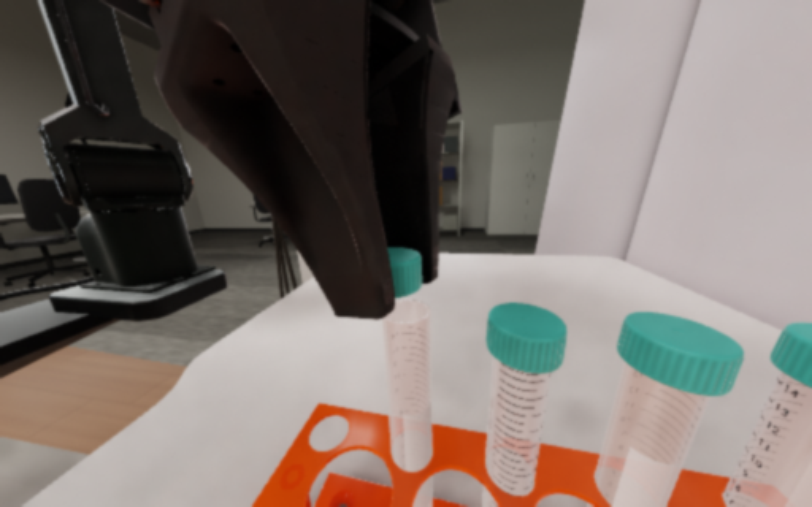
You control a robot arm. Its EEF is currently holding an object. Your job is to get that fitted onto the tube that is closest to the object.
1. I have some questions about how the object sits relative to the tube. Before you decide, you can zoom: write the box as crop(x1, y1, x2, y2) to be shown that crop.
crop(310, 210, 470, 370)
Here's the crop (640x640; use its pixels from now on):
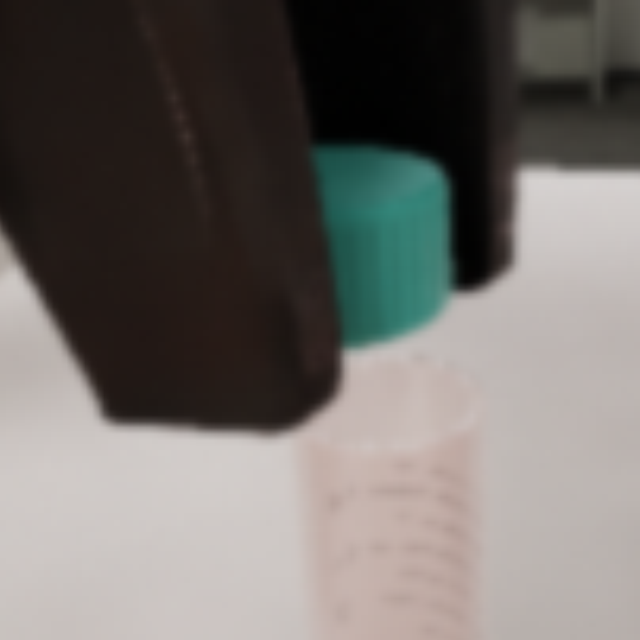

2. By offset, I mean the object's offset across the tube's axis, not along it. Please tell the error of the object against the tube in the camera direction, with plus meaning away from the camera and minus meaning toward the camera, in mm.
+3 mm

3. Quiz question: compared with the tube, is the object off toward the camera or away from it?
Away from it
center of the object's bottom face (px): (324, 297)
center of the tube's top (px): (387, 399)
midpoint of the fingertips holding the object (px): (341, 344)
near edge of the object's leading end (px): (322, 354)
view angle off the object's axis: 67 degrees
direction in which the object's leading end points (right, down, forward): [0.03, 0.96, 0.27]

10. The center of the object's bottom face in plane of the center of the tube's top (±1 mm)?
no
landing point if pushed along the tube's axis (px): (329, 386)
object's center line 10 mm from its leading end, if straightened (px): (317, 183)
